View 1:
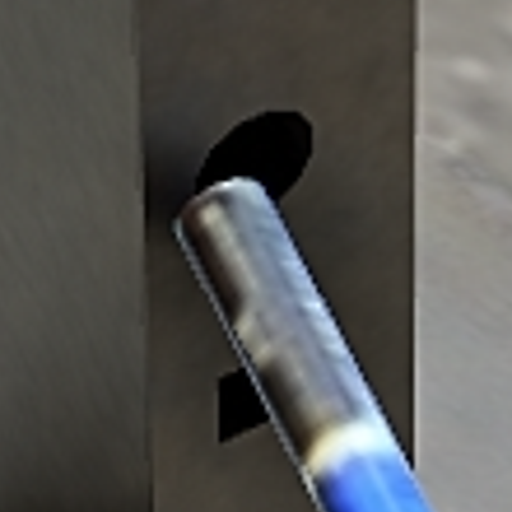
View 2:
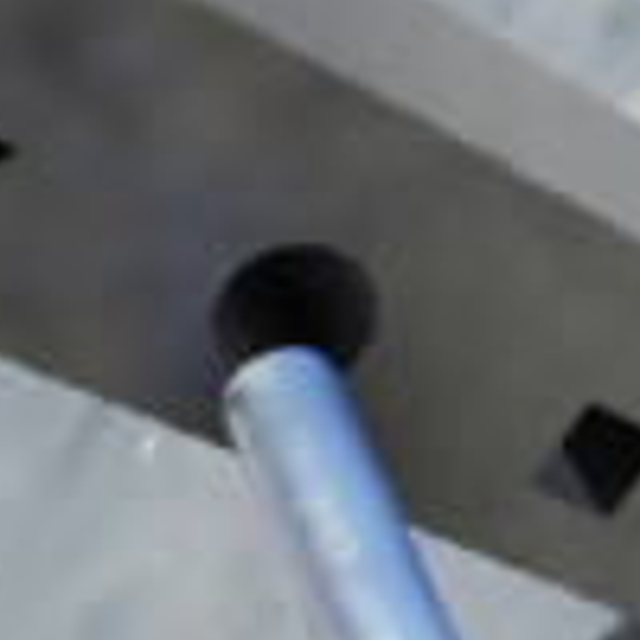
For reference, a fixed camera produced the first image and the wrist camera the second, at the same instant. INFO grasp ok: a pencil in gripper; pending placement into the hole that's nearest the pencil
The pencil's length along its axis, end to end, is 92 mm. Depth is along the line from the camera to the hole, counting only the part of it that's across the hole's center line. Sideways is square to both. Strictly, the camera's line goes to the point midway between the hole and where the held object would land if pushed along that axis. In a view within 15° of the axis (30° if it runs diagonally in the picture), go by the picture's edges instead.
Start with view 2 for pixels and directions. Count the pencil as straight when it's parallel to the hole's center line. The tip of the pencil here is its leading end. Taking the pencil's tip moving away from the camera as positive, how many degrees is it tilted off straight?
-14.3°
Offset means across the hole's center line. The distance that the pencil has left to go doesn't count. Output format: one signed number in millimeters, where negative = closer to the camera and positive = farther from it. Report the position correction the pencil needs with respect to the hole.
-3.8
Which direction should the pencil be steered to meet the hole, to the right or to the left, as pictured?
It should be steered to the right.
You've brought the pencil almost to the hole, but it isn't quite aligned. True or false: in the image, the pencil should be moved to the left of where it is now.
False
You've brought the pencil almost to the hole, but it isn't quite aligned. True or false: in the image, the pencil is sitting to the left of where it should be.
True
